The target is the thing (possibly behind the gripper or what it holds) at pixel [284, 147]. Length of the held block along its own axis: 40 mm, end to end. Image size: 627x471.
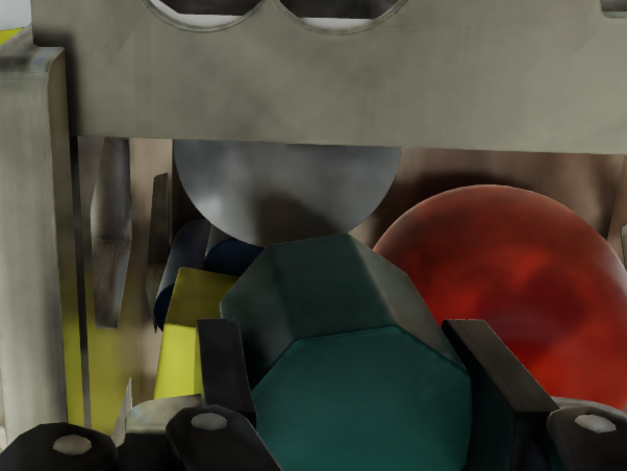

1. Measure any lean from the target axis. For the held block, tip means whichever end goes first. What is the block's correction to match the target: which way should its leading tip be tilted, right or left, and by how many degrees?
Right, 8.1 degrees
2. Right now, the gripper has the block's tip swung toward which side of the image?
Left
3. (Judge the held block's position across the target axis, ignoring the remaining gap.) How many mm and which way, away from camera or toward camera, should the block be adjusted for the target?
27.1 mm toward the camera.
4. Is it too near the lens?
No
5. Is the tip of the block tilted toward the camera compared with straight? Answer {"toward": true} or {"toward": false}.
{"toward": false}
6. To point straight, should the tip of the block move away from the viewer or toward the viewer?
toward
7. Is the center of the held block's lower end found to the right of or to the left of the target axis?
Right
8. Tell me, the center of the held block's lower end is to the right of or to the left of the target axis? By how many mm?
6.9 mm right
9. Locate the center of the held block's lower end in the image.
(316, 321)
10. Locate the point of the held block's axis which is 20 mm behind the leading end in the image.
(333, 370)
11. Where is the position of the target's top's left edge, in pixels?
(172, 148)
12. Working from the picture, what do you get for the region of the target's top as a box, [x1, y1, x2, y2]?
[172, 36, 401, 248]
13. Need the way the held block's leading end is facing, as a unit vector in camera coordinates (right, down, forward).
[0.03, -0.36, 0.93]
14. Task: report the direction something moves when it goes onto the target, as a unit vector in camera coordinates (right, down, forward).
[0.17, -0.40, 0.90]
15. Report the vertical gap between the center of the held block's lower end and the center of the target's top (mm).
31.5
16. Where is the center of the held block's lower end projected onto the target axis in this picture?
(282, 198)
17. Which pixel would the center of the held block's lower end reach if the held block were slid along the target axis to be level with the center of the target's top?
(314, 256)
